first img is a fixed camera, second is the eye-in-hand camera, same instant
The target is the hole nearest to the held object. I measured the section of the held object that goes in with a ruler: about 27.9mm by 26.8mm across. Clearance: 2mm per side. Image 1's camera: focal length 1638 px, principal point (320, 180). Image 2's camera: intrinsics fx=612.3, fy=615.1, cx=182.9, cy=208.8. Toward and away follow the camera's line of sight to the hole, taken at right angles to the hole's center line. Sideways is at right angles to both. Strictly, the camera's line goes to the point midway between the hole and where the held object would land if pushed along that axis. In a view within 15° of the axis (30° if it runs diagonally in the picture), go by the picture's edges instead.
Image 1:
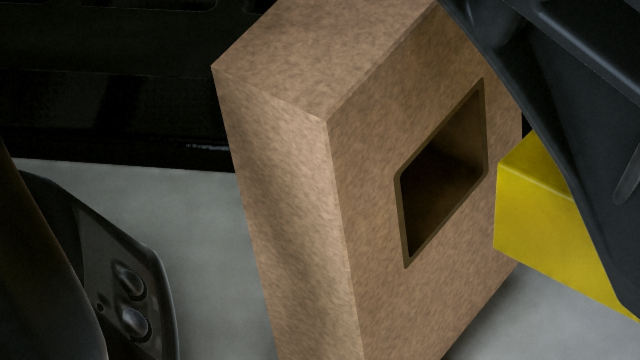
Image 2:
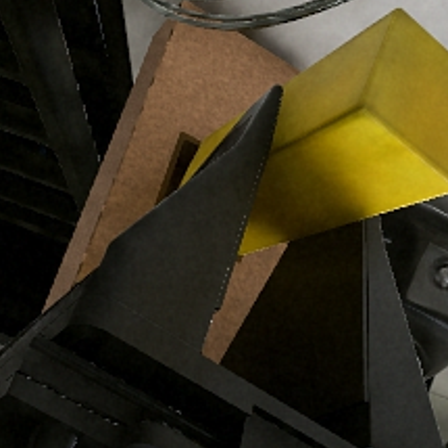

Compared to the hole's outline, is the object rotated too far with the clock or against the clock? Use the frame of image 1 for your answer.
with
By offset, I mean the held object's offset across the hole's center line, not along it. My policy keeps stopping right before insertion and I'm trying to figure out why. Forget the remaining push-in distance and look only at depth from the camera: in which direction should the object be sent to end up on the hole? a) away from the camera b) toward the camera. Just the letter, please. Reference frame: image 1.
a
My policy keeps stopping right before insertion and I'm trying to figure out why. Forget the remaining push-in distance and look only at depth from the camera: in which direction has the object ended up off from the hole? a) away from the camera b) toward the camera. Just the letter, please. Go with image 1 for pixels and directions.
b
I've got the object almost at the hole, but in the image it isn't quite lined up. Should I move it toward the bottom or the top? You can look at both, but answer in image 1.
bottom
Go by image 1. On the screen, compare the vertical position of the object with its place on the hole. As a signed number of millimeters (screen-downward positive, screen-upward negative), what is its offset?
-8.6 mm
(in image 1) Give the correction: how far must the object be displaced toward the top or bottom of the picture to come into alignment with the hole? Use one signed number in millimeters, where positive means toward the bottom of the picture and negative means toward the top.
+8.6 mm
